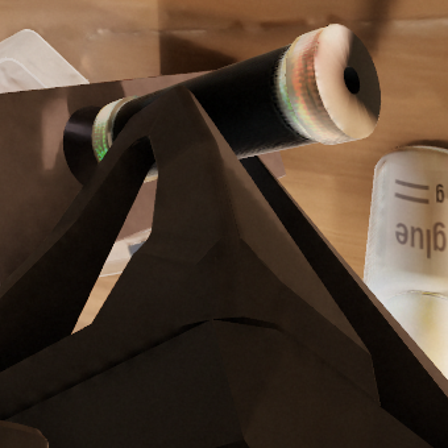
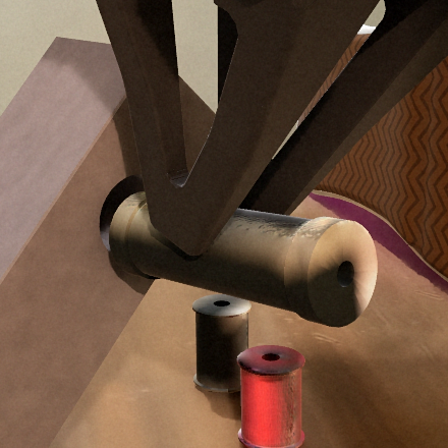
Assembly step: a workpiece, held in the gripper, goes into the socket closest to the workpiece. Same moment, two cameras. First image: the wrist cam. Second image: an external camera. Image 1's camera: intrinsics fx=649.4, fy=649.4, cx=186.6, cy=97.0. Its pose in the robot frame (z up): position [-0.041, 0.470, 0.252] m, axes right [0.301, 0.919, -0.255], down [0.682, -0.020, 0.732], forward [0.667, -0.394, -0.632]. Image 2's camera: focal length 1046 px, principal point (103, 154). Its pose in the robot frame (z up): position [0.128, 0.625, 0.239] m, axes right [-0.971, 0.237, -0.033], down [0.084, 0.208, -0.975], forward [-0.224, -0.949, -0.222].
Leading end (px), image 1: (124, 143)
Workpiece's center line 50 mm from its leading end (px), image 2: (298, 264)
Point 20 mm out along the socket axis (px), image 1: (159, 129)
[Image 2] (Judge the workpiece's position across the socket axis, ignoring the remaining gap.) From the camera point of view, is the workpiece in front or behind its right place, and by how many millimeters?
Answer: In front, 1.3 mm
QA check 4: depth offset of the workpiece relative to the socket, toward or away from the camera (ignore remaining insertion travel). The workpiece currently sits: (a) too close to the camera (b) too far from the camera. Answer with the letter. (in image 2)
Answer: a
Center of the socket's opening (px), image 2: (135, 217)
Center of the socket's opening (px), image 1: (98, 149)
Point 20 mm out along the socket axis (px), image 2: (187, 235)
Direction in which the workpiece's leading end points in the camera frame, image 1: [-0.70, 0.22, 0.68]
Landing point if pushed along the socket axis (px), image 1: (108, 148)
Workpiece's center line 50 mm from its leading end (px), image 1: (295, 95)
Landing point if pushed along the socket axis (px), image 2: (127, 227)
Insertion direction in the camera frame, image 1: [-0.75, 0.27, 0.61]
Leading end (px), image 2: (141, 232)
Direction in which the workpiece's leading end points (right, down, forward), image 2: [-0.60, -0.07, 0.80]
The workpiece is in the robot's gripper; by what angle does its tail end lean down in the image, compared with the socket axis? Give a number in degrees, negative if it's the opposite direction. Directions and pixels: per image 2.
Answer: -6
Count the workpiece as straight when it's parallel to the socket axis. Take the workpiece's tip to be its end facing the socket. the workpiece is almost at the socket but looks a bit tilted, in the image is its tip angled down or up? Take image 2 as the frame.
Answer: its tip is angled down.
